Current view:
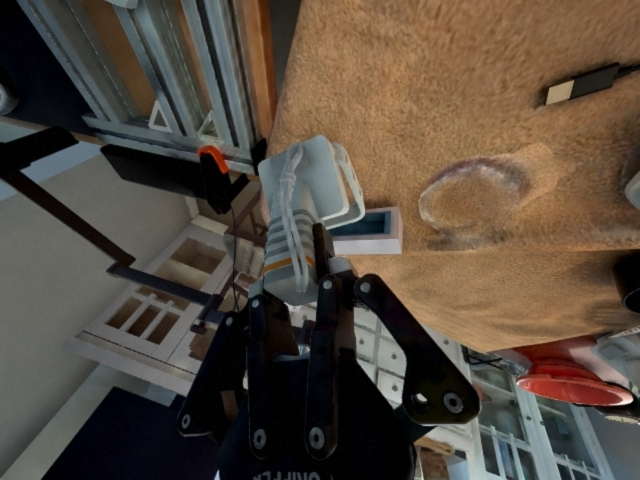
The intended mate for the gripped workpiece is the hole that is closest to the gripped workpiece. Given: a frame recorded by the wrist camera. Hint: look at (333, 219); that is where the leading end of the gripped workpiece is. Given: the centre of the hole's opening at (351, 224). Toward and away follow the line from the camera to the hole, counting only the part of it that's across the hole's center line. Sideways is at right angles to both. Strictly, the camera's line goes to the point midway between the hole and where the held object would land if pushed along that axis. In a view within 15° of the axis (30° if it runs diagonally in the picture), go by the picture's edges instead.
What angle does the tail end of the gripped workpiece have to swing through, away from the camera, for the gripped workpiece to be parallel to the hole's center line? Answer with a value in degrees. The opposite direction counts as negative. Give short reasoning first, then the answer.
If it were straight, the gripped workpiece would be seen about 41° from end-on
It's seen about 47° from end-on
Its tail end leans 47 - 41 = 6° away from the camera, so its leading end points towards the camera
Answer: -6
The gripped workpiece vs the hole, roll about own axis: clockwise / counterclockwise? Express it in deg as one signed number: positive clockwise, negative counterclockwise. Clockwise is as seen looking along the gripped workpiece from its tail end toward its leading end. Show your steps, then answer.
Across its leading end, its midline runs from (308, 226) to (360, 211)
Matched to the hole, that would run from (309, 222) to (360, 216)
So it's rolled about 13° counterclockwise
Answer: -13
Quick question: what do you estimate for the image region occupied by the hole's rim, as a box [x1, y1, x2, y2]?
[320, 212, 385, 235]
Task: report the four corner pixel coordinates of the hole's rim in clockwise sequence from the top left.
(323, 218), (385, 212), (384, 232), (320, 235)
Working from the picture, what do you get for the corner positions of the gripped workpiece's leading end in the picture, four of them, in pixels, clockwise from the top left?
(308, 218), (359, 203), (361, 220), (307, 235)
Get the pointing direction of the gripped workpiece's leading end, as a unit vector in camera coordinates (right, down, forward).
[0.42, 0.56, 0.71]
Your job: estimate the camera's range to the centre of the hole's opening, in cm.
25.2 cm
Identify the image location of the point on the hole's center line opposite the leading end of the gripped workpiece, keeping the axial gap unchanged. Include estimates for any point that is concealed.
(344, 212)
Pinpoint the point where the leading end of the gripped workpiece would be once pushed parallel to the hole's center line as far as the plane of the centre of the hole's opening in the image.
(340, 231)
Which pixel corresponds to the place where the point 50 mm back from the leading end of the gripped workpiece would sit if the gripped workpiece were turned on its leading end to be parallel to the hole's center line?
(313, 189)
